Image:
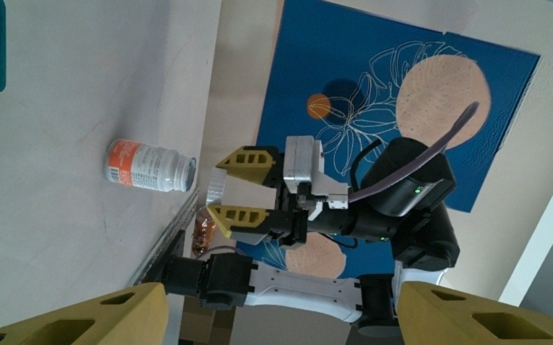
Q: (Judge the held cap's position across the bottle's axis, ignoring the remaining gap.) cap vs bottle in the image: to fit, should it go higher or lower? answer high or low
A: high

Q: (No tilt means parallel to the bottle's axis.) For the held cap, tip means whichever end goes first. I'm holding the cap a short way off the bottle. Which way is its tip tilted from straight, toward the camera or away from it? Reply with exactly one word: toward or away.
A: toward
